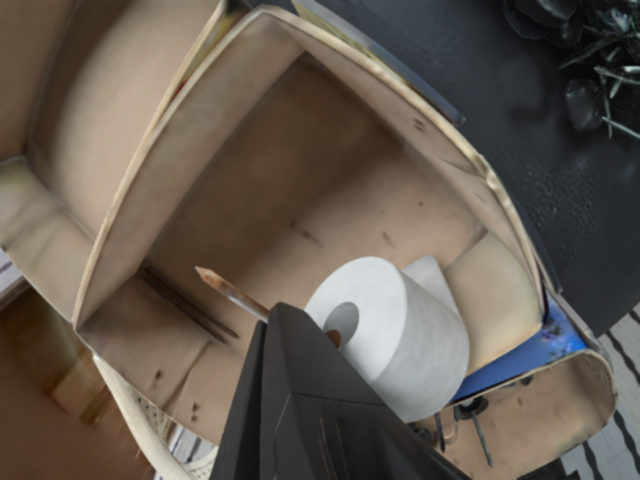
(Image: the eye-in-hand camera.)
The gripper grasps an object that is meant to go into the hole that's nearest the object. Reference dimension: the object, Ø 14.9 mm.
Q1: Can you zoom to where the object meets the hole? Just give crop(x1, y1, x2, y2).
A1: crop(100, 180, 400, 480)
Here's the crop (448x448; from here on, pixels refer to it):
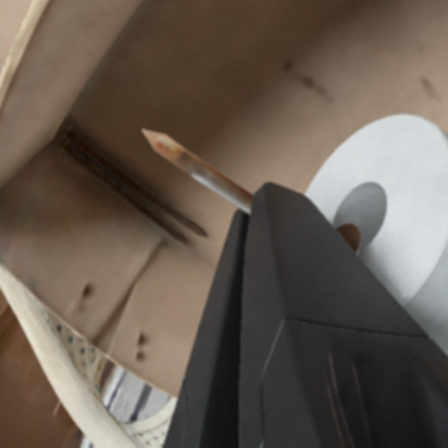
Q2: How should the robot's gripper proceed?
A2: Swing the object's back end 6° down in the image and 10° closer to the camera, pivoting on its leading end. Move the object 9.6 mm up in the image and 4.5 mm farther from the camera. Then push it straight in.
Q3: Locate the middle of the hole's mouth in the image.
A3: (358, 217)
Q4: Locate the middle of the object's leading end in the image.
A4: (339, 259)
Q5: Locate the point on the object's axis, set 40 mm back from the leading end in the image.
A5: (166, 146)
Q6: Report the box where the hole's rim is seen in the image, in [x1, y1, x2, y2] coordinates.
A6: [331, 181, 387, 254]
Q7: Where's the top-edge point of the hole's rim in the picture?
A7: (374, 181)
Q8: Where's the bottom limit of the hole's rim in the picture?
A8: (341, 252)
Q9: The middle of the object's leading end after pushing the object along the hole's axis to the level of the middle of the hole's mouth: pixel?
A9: (350, 264)
